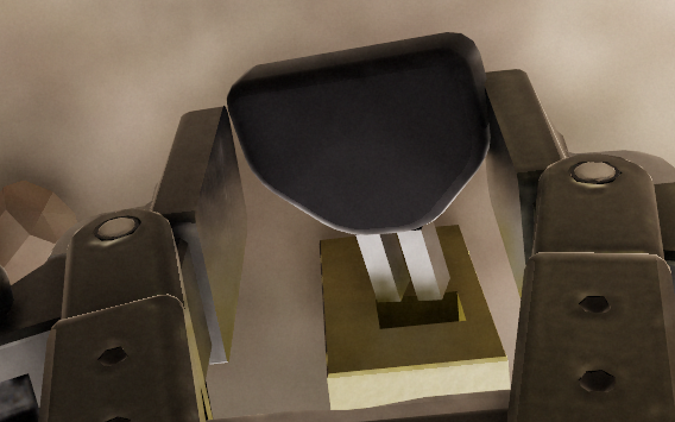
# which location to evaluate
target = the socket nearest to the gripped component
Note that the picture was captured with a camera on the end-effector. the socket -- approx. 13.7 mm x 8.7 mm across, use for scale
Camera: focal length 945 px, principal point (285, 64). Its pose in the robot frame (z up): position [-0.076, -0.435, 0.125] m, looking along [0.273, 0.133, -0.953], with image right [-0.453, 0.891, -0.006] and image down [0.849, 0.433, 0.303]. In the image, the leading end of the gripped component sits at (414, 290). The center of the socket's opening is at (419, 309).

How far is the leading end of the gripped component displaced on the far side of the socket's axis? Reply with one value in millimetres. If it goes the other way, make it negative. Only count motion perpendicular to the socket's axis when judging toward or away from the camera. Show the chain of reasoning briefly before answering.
Leading end at (414, 290), socket at (419, 309)
Gap along the axis ≈ 2.6 mm
Pushed straight in, it lands at (415, 303)
Its miss has a component of 6.1 px further from the camera
Scale that way ≈ 3.39 px/mm
Offset = 6.1 / 3.39 = 1.8 mm
=> +1.8

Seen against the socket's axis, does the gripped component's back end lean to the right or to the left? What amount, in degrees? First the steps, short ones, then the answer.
Leading end at (414, 290)
30 mm back along its center line: (363, 127)
If it were straight, that would be at (399, 120)
The difference has a component of 36.3 px to the left
At about 6.49 px/mm, that's 36.3 / 6.49 = 5.6 mm
Its back end leans asin(5.6 / 30) = 11° that way, so its leading end points to the right
=> left, 11 degrees

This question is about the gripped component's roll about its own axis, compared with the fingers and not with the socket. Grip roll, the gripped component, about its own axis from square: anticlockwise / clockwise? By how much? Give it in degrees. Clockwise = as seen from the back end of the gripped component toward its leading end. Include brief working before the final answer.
Across its leading end, its midline runs from (382, 291) to (446, 288)
Square in the fingers, that would run from (381, 298) to (446, 282)
So it's rolled about 19° clockwise
=> clockwise, 19 degrees

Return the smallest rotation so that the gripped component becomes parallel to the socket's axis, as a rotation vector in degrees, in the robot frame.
[0, 0, -11]

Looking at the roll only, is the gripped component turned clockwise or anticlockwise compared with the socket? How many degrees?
clockwise, 22 degrees

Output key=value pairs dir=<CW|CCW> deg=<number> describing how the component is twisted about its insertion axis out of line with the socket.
dir=CW deg=22

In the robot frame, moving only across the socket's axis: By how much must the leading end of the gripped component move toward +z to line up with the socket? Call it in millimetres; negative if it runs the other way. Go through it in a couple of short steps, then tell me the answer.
Move to the right ≈ 0.6 mm, along [-0.55, 0.83, 0.08]
Move further from the camera ≈ -1.8 mm, along [-0.04, 0.07, -1.00]
z: 0.6 × 0.08 + -1.8 × -1.0 = 1.8 mm
=> +1.8

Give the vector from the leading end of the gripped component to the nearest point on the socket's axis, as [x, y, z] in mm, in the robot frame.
[-0.3, 0.4, 1.8]

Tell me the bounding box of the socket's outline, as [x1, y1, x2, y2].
[375, 291, 466, 329]

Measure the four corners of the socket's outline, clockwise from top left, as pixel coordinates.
(375, 299), (457, 291), (466, 320), (379, 329)

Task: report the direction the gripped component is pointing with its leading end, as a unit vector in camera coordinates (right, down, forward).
[0.30, 0.91, 0.29]

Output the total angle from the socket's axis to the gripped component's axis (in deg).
11 degrees
